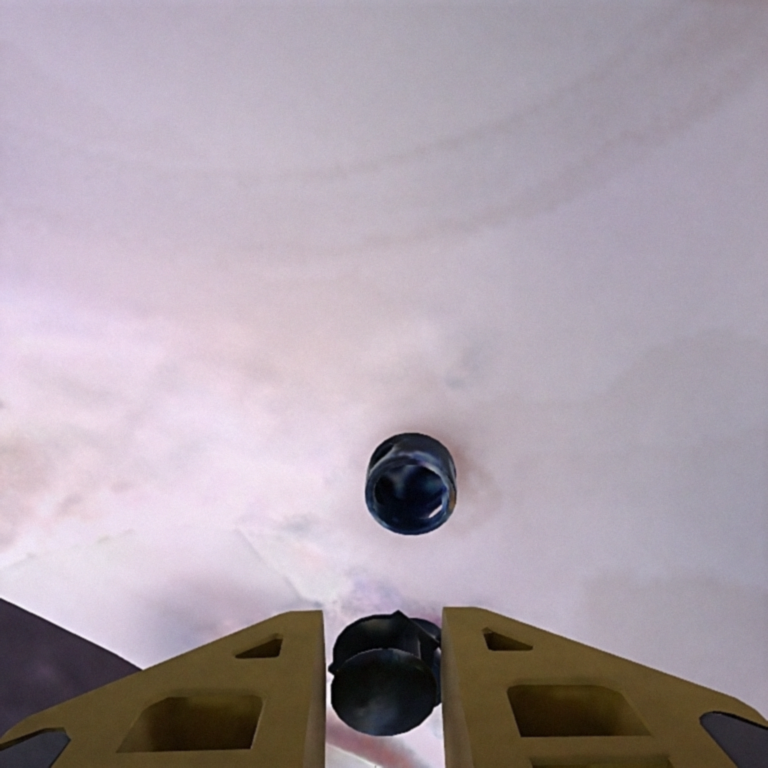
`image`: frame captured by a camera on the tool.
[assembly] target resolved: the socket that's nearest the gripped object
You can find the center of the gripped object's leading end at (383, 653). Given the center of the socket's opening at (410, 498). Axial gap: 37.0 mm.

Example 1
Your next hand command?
Swing the gripped object's back end 4 degrees left, pivoting on its leading end. Shift the gripped object 3 mm right. Then slide it straight in.
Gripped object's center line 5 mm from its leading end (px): (383, 682)
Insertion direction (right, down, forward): [0.06, -0.40, 0.91]
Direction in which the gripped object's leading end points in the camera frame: [-0.02, -0.39, 0.92]
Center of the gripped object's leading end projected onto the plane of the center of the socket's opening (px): (395, 498)
